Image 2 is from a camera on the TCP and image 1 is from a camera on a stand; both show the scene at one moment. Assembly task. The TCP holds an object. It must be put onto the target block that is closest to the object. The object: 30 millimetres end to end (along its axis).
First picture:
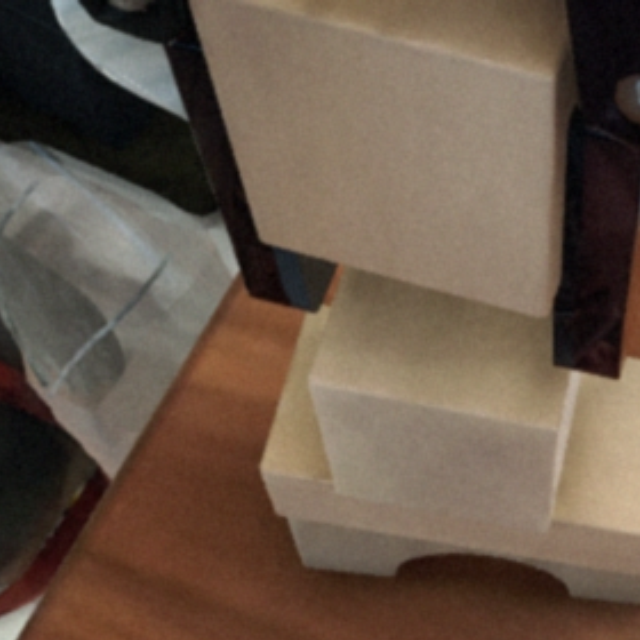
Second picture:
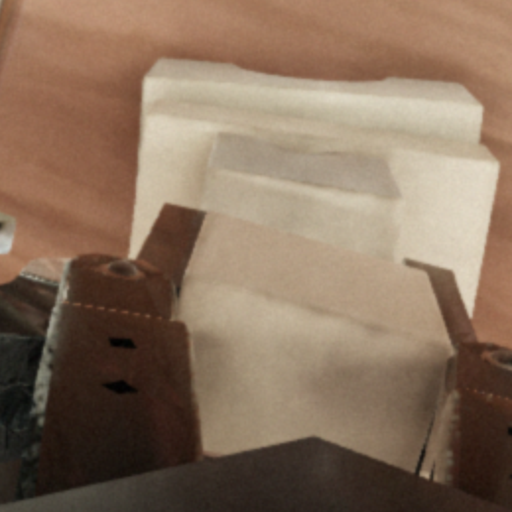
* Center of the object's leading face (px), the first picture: (449, 174)
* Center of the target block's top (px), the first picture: (459, 301)
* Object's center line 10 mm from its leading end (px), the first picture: (443, 98)
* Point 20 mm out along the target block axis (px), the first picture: (455, 186)
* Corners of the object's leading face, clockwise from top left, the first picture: (363, 42), (626, 109), (546, 323), (256, 245)
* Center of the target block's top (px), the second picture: (290, 278)
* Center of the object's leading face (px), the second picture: (288, 343)
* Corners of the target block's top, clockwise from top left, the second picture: (206, 165), (408, 199), (370, 387), (174, 356)
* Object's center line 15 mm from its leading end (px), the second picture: (286, 385)
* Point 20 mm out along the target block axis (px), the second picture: (291, 323)
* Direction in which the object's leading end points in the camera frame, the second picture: [0.00, -0.20, 0.98]
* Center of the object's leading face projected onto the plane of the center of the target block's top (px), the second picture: (286, 288)
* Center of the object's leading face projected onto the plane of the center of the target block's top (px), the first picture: (455, 311)
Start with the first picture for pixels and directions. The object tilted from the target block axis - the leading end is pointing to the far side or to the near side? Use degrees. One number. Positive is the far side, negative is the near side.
-1
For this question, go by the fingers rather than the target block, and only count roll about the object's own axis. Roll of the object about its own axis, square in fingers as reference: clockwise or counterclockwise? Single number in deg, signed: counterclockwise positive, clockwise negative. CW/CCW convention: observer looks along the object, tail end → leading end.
-3
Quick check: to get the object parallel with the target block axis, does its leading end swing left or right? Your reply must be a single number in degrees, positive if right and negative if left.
-1
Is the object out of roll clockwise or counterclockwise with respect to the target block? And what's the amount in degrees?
Clockwise, 6°
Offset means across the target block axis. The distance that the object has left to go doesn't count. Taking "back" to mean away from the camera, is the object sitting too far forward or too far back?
too far forward
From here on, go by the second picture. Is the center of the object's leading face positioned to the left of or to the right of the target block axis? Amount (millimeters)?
Left, 1 mm
